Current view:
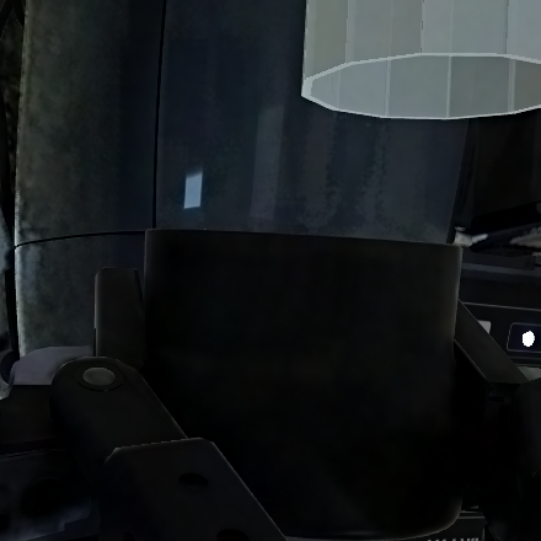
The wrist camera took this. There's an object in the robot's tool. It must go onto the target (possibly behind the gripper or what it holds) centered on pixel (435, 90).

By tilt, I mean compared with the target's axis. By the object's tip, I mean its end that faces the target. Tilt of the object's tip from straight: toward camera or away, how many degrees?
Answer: Toward, 5°

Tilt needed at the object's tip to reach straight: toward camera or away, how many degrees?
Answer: Away, 5°

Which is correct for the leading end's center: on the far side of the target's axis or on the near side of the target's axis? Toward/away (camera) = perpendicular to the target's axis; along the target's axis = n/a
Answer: Near side

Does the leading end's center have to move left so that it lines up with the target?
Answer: No

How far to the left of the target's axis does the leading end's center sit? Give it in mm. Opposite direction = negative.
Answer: 19.1
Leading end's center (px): [298, 236]
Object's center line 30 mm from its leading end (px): [288, 431]
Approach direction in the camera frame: [0.07, -1.00, 0.07]
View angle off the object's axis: 89°
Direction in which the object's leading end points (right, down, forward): [0.05, -1.00, -0.01]

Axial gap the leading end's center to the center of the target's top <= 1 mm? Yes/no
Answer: No
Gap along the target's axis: 24.4 mm
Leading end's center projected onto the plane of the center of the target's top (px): [307, 79]
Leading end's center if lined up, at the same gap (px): [428, 246]
